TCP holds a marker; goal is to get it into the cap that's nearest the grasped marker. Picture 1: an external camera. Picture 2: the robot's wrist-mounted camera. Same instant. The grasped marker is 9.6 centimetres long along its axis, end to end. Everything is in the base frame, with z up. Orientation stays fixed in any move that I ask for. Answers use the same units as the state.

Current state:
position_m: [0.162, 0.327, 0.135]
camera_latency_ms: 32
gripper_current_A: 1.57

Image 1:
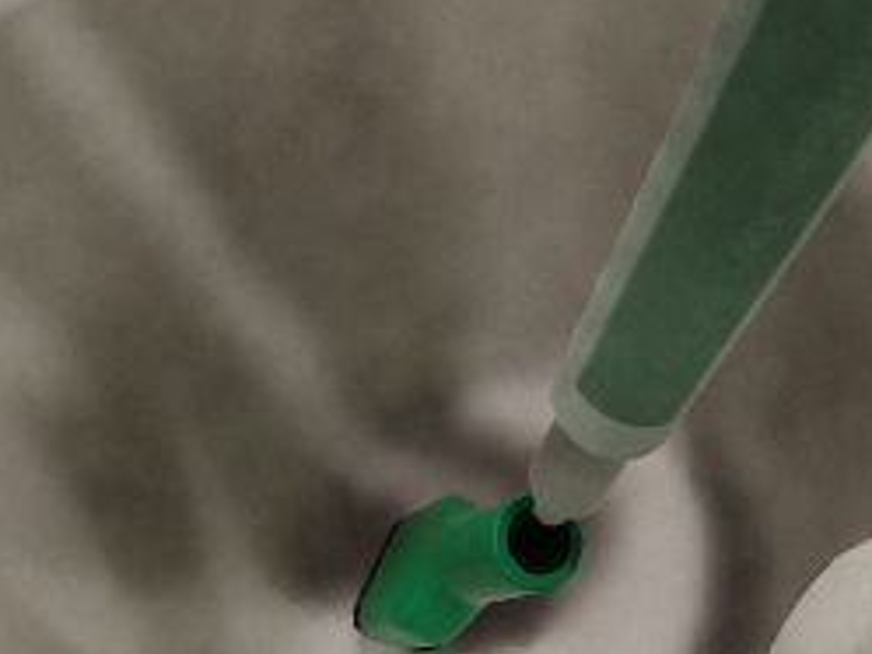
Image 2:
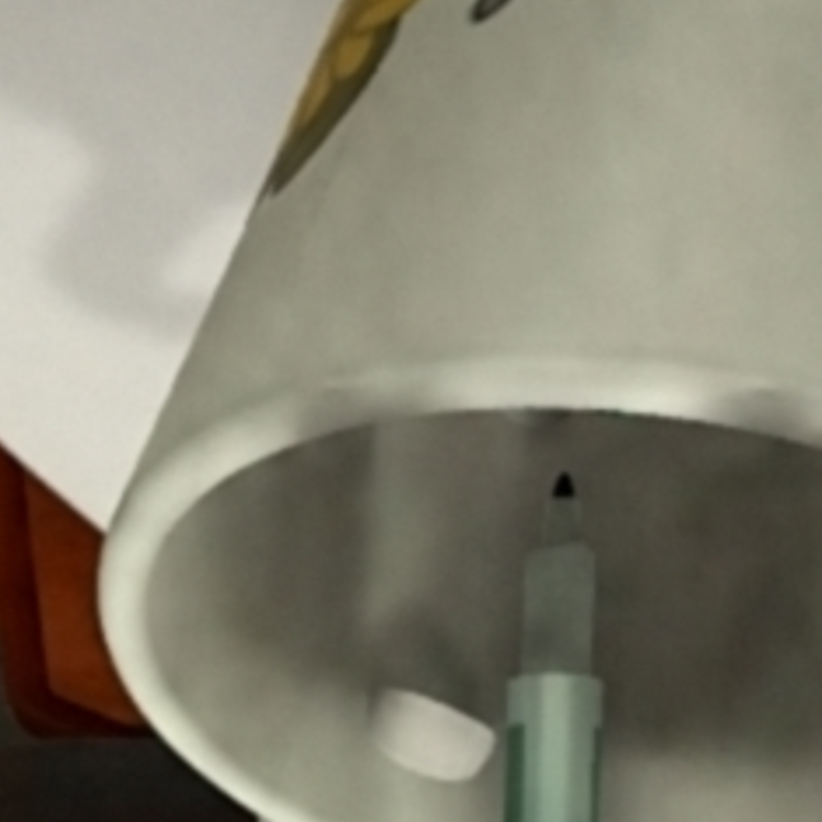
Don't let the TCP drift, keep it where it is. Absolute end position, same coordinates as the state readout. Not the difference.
[0.162, 0.327, 0.135]
